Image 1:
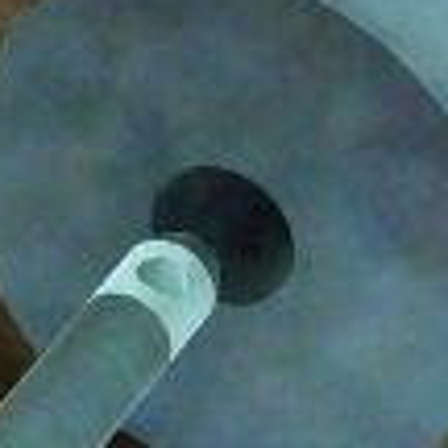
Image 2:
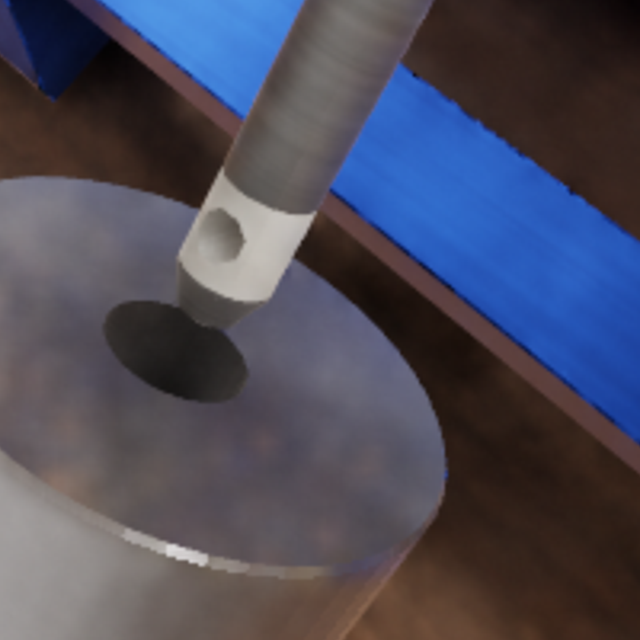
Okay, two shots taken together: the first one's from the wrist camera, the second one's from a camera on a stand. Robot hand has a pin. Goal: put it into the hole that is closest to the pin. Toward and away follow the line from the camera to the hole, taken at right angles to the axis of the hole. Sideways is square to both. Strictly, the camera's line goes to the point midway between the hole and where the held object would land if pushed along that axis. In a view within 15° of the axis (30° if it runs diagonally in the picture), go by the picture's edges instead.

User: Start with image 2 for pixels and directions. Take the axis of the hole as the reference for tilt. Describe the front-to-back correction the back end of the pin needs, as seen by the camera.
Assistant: Leaning toward the camera
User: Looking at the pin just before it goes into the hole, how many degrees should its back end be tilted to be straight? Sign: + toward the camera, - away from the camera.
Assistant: +2.3°
